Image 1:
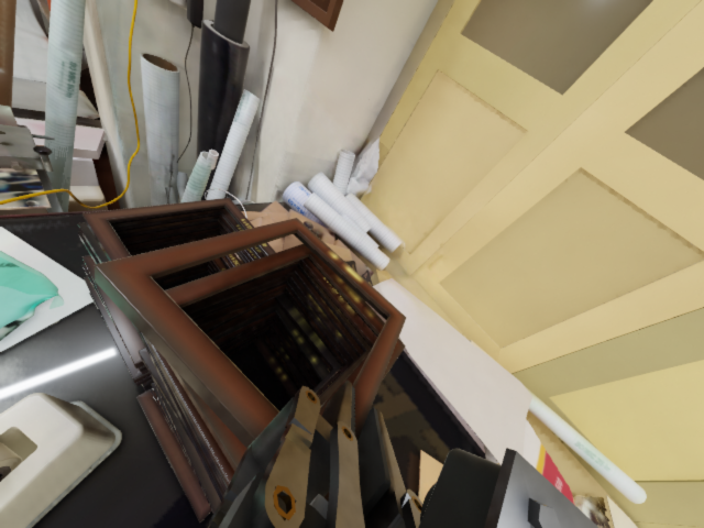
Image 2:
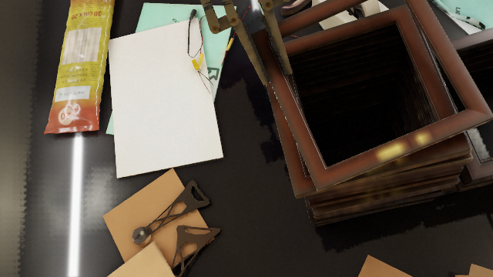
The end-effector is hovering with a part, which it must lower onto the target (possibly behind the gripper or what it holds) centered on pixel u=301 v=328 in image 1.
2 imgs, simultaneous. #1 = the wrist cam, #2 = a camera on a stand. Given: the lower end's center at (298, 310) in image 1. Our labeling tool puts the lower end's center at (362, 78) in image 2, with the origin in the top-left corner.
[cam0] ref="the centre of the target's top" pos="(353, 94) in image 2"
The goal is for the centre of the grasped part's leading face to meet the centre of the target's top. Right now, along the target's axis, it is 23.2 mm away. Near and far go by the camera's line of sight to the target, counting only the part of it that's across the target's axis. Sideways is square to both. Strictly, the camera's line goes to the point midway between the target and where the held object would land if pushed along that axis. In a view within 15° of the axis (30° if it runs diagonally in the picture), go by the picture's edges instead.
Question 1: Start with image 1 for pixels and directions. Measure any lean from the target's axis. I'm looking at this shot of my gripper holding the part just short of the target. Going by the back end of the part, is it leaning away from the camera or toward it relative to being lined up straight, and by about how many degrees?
Away from the camera, 8°
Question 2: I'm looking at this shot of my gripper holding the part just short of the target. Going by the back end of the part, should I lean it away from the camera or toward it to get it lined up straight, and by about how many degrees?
Toward the camera, 8°
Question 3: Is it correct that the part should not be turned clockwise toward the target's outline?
No
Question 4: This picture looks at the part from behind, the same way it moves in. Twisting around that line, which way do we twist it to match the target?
Clockwise.
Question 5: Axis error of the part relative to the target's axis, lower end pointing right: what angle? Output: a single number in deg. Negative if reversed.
-2
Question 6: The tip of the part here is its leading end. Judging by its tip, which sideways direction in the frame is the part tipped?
Left
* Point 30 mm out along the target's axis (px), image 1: (312, 312)
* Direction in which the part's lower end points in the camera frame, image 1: [-0.54, 0.67, 0.51]
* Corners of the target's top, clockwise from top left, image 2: (256, 50), (406, 3), (471, 149), (294, 196)
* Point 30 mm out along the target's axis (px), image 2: (353, 81)
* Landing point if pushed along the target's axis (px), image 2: (361, 88)
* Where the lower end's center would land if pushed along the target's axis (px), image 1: (290, 322)
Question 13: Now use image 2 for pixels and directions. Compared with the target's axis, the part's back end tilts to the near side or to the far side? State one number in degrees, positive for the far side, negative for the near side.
-8
